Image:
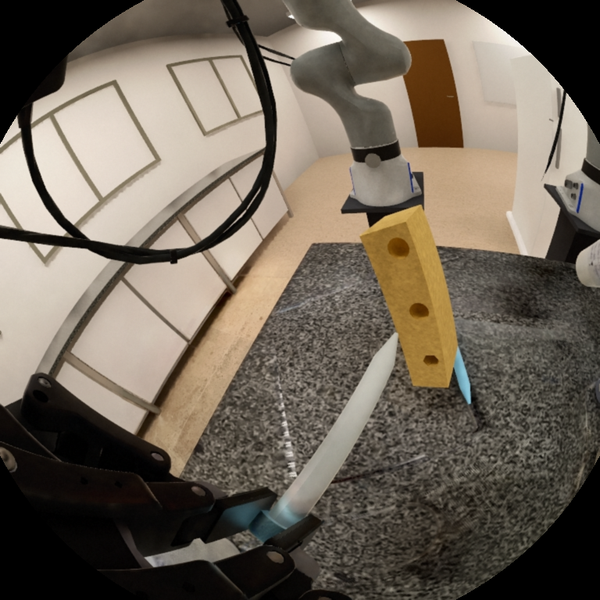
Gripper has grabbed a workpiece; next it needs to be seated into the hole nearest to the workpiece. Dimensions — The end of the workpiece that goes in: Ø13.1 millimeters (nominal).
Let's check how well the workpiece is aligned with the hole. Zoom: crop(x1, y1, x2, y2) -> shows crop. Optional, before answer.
crop(330, 260, 460, 390)
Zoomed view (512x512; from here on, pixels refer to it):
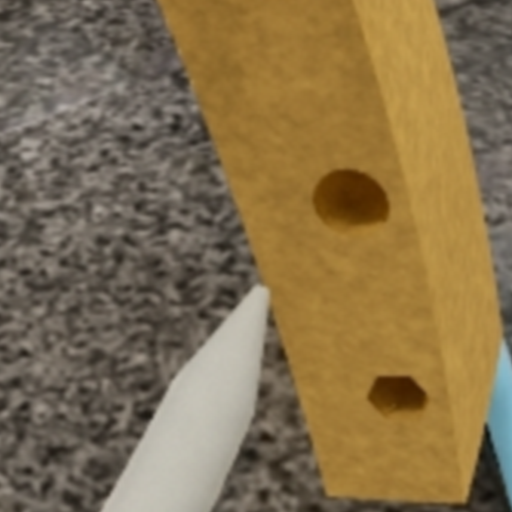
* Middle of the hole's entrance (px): (350, 204)
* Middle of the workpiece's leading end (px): (261, 291)
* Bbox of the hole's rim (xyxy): [312, 168, 389, 237]
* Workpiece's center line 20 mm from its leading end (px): (218, 386)
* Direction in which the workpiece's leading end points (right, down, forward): [0.56, -0.61, 0.56]
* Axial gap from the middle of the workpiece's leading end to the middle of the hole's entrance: 29.4 mm
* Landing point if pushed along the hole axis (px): (309, 191)
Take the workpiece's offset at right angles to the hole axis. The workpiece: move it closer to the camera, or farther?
Closer
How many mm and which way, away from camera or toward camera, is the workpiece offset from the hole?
1.2 mm away from the camera.
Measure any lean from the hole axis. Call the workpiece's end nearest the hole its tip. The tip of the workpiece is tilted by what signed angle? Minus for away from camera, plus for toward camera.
+5.8°
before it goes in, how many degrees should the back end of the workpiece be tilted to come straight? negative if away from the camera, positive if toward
+5.8°
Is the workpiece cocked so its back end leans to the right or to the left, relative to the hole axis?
Right
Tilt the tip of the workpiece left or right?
Right
